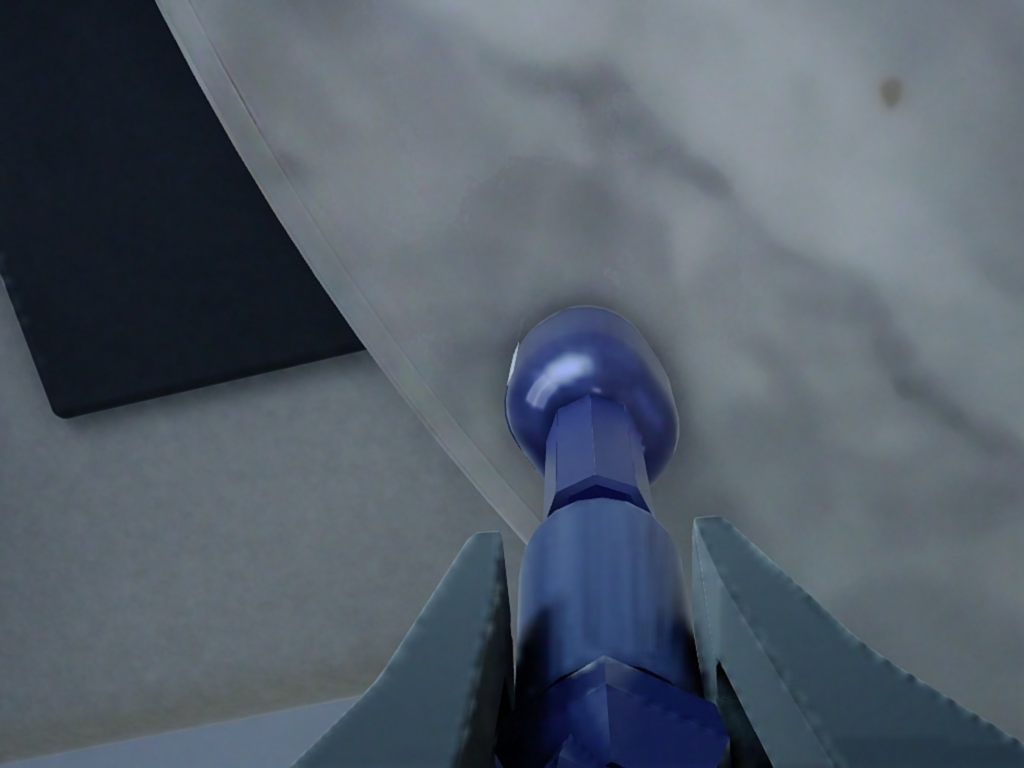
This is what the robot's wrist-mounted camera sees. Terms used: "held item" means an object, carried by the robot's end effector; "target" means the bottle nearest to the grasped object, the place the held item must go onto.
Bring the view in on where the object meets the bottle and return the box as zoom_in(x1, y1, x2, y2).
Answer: zoom_in(290, 248, 810, 768)
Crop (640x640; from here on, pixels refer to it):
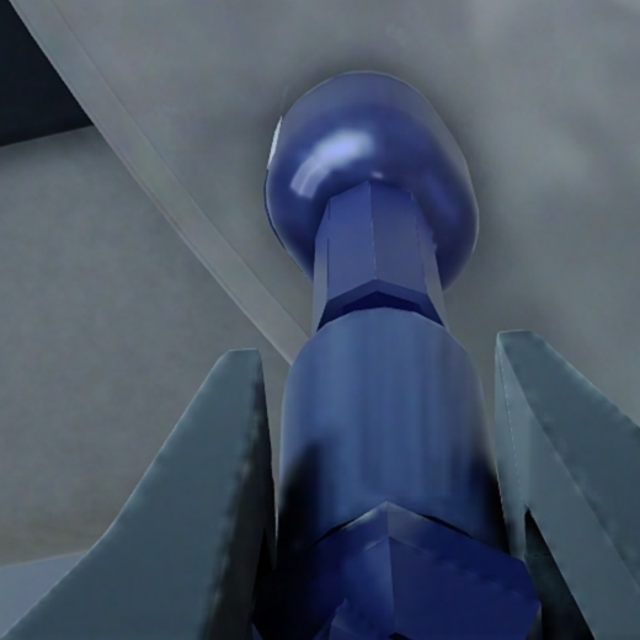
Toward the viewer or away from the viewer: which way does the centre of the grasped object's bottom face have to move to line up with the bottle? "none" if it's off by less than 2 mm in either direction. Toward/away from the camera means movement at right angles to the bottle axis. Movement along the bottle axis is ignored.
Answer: none
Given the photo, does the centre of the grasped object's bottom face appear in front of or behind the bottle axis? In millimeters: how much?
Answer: in front, 1 mm
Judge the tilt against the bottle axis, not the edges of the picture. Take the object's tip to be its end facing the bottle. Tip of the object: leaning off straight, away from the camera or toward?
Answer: Away
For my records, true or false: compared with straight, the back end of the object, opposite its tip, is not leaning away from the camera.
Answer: True
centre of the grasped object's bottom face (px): (382,399)
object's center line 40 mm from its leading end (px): (396,613)
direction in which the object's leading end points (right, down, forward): [0.05, -0.24, 0.97]
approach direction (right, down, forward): [0.06, -0.29, 0.96]
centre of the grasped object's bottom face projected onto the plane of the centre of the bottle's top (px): (380,339)
